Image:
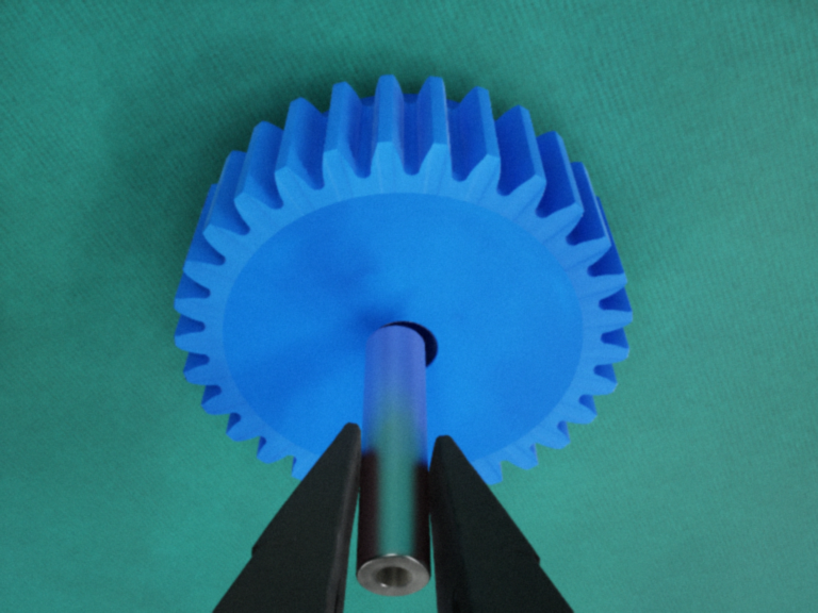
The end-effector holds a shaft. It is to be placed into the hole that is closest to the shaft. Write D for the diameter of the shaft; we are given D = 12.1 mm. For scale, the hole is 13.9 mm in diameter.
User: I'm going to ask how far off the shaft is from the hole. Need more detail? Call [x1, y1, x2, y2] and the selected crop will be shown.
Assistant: [200, 230, 580, 610]
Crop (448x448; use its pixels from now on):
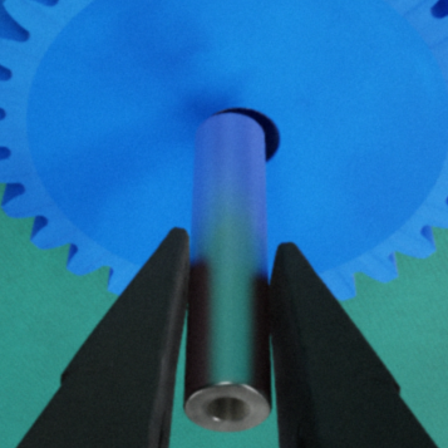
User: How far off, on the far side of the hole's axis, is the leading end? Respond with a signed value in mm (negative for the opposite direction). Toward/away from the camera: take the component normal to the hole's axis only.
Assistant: -6.4
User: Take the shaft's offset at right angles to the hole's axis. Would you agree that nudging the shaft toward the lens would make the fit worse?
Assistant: Yes
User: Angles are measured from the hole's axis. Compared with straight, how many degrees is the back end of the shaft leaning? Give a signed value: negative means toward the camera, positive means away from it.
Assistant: +4°
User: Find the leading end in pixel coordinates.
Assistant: [229, 136]
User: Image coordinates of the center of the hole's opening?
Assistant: [239, 140]
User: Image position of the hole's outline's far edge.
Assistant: [238, 169]
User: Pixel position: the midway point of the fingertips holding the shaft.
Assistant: [228, 299]
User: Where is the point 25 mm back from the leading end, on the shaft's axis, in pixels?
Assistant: [228, 248]
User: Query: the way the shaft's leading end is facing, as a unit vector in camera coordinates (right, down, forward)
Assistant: [-0.01, -0.66, 0.75]
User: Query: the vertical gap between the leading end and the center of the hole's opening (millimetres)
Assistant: 6.8
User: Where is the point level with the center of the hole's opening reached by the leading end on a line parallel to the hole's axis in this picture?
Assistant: [230, 112]
